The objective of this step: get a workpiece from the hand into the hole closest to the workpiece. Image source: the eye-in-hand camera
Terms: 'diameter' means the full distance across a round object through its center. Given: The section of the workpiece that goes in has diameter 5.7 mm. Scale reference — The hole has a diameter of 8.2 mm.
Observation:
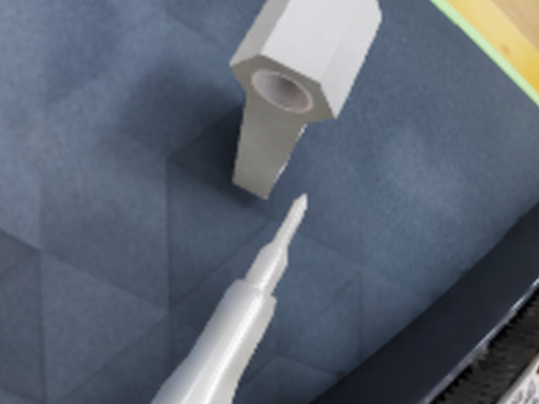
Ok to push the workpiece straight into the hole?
Not yet. Move the workpiece 9.3 mm to the left and 6.3 mm nearer to the camera. Then slide it straight in.
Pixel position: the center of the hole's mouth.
(281, 92)
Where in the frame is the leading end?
(305, 193)
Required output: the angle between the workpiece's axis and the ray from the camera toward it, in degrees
71°
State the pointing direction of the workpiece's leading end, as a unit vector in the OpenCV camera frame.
[0.47, -0.78, 0.41]
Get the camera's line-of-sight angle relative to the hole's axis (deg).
63°
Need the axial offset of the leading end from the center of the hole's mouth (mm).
9.4 mm
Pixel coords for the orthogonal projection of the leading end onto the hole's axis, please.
(251, 148)
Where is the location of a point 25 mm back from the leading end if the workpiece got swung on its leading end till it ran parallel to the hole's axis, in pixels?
(222, 355)
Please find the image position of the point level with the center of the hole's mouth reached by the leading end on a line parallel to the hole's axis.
(331, 138)
